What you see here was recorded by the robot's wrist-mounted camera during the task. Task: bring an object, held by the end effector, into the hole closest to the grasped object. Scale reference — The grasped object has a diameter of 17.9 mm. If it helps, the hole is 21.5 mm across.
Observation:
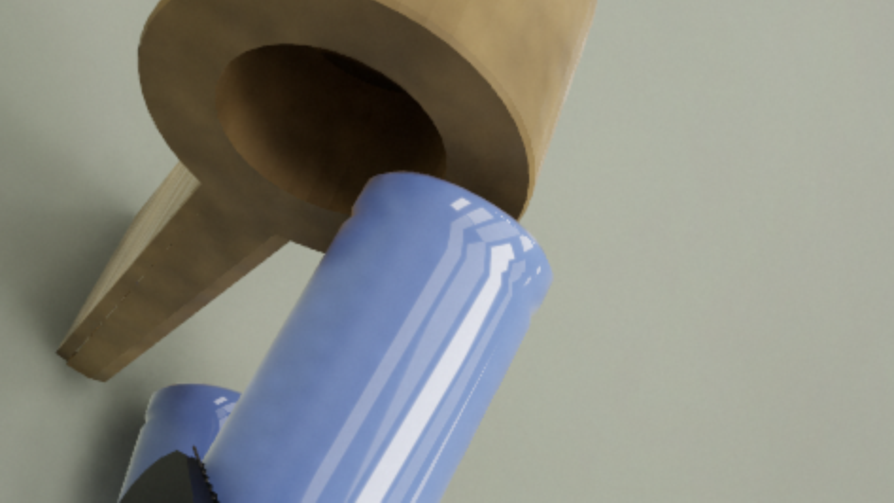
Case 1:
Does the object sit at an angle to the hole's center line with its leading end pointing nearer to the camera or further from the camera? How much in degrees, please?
Nearer, 17°
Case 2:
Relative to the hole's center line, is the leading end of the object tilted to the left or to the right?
Right
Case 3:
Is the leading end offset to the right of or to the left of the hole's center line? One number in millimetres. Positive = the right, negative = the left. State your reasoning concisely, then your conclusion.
Leading end at (463, 225), hole at (329, 135)
Gap along the axis ≈ 3.6 mm
Pushed straight in, it lands at (475, 194)
Its miss has a component of 157.3 px to the right
Scale that way ≈ 11.46 px/mm
Offset = 157.3 / 11.46 = 13.7 mm
=> 13.7
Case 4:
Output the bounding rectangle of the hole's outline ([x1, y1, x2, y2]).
[215, 43, 446, 217]
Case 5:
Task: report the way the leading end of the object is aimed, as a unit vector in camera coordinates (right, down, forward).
[0.46, -0.81, 0.36]
